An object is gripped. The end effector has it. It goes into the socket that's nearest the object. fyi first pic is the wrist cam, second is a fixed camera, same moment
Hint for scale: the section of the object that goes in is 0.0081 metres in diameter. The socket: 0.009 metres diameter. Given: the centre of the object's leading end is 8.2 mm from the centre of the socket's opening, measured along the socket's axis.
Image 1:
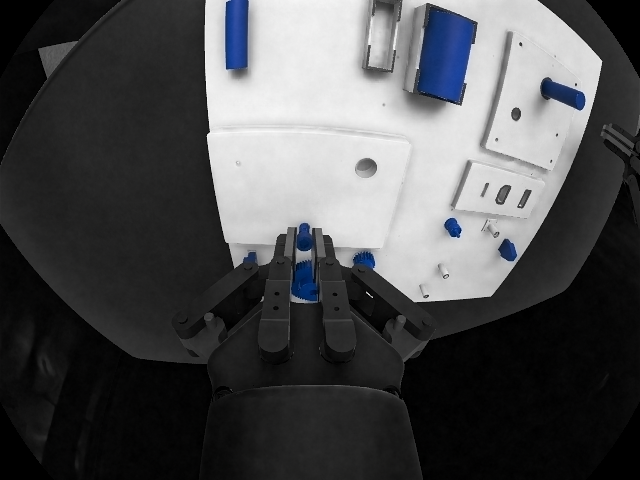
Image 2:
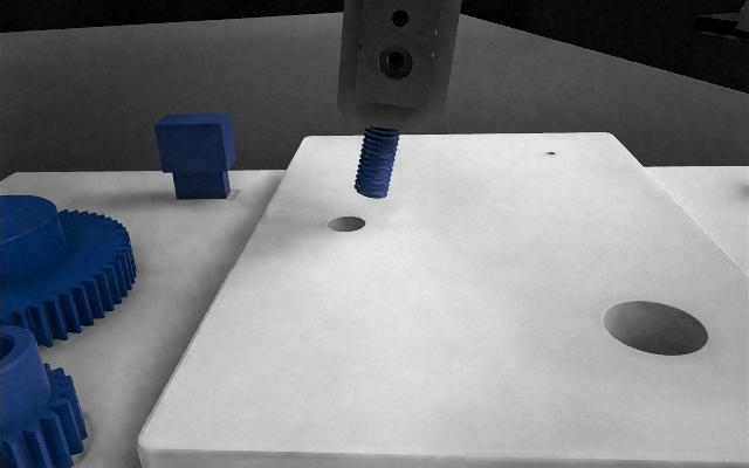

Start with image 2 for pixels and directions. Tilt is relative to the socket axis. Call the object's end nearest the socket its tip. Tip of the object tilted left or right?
Left
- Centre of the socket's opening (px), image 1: (304, 227)
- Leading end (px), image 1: (304, 227)
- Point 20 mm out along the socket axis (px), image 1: (304, 242)
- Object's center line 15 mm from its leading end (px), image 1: (304, 235)
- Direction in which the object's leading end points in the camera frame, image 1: [-0.05, -0.47, 0.88]
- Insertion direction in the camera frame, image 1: [-0.03, -0.66, 0.75]
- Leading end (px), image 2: (370, 191)
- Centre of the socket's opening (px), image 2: (346, 223)
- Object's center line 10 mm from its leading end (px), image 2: (378, 152)
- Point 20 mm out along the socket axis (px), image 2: (342, 144)
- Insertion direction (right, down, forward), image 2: [0.03, 0.90, 0.43]
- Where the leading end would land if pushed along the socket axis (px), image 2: (371, 222)
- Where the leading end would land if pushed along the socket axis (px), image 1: (304, 221)
